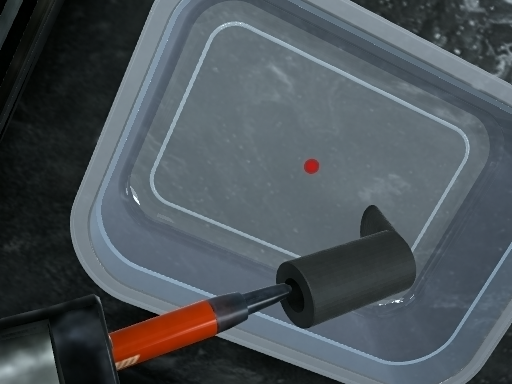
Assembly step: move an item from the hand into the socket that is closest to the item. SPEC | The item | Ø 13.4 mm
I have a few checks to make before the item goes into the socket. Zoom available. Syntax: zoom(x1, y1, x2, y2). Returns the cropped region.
zoom(180, 200, 330, 350)
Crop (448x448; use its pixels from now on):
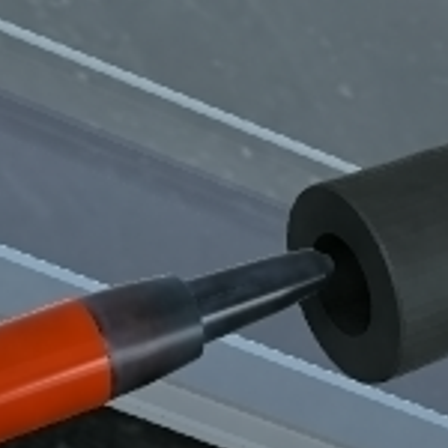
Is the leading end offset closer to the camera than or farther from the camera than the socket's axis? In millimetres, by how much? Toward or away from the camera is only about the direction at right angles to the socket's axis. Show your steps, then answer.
Leading end at (330, 263), socket at (340, 285)
Gap along the axis ≈ 2.2 mm
Pushed straight in, it lands at (344, 258)
Its miss has a component of 12.4 px closer to the camera
Scale that way ≈ 3.55 px/mm
Offset = 12.4 / 3.55 = 3.5 mm
=> 3.5 mm closer
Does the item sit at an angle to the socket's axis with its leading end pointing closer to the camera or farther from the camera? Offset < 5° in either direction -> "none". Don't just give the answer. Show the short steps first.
If it were straight, the item would be seen about 62° from end-on
It's seen about 61° from end-on
Its tail end leans 62 - 61 = 1° closer to the camera, so its leading end points farther from the camera
=> none
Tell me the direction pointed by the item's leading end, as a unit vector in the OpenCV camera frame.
[0.85, -0.22, 0.48]
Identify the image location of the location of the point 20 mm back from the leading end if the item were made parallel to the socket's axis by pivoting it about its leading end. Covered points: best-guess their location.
(199, 308)
